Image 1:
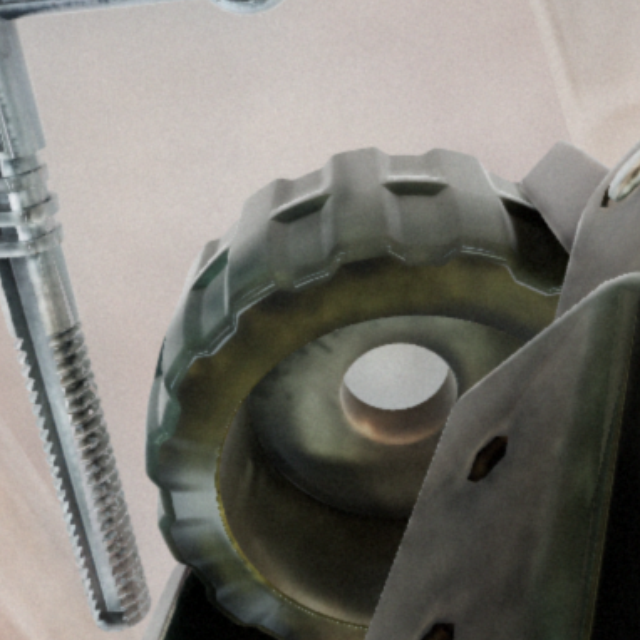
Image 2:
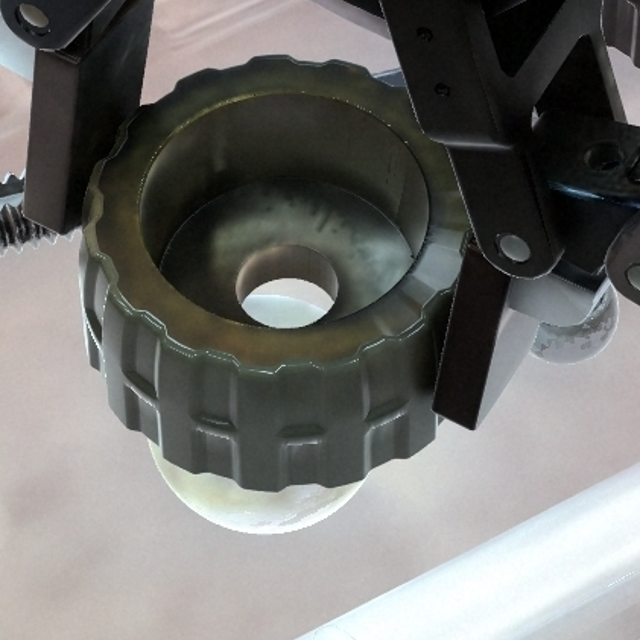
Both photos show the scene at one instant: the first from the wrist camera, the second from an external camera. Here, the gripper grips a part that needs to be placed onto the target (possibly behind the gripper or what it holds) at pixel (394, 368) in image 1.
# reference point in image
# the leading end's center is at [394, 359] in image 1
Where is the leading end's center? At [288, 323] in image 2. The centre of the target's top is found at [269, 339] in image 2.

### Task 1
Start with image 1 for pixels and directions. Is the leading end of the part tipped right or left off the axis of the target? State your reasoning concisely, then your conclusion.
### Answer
Leading end at [394, 359]
20 mm back along its center line: [404, 439]
If it were straight, that would be at [389, 428]
The difference has a component of 15.5 px right
At about 8.52 px/mm, that's 15.5 / 8.52 = 1.8 mm
Its back end leans asin(1.8 / 20) = 5° that way, so its leading end points left
Answer: left

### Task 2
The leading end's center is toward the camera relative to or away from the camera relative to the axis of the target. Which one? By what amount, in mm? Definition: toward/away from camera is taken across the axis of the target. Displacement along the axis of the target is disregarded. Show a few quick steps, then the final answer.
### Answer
Image 1: leading end at [394, 359], target at [394, 368]
Image 2: leading end at [288, 323], target at [269, 339]
Let g be the gap along the axis, d the offset away from image 1's camera, and s the offset to the right in image 1
s ≈ -0.1 mm
In image 1 it looks -1.2 mm out along the axis: 0.41 g + 0.91 d = -1.2
In image 2 it looks 2.5 mm out along the axis: 0.64 g - 0.15 d - 0.76 s = 2.5
Solving: g = 3.1 mm, d = -2.7 mm
Answer: toward, 2.7 mm

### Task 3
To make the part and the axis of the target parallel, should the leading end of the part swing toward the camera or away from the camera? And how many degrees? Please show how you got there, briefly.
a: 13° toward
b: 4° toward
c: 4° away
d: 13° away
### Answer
If it were straight, the part would be seen about 24° from end-on
It's seen about 28° from end-on
Its back end leans 28 - 24 = 4° away from the camera, so its leading end points toward the camera
Answer: c
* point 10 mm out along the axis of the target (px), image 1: [392, 399]
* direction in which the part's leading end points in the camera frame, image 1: [-0.01, -0.44, 0.90]
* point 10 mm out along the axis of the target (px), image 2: [271, 296]
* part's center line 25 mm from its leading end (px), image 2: [284, 225]
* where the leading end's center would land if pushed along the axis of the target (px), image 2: [287, 337]
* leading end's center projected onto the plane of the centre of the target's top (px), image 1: [394, 350]
